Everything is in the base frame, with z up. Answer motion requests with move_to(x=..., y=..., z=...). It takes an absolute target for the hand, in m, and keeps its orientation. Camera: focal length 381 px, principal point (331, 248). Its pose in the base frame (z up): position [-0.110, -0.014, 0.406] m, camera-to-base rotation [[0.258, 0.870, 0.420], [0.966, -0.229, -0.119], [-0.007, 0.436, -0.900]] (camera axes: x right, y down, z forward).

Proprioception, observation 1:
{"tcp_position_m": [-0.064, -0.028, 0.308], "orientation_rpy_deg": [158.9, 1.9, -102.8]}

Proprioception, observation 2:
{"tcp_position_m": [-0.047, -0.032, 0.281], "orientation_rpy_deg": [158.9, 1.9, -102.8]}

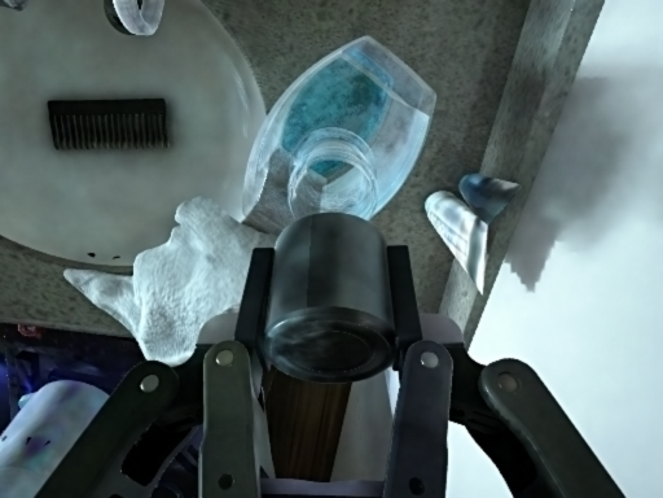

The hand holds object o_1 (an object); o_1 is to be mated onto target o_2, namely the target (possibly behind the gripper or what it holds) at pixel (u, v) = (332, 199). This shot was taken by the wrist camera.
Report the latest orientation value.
[158.9, 1.9, -102.8]
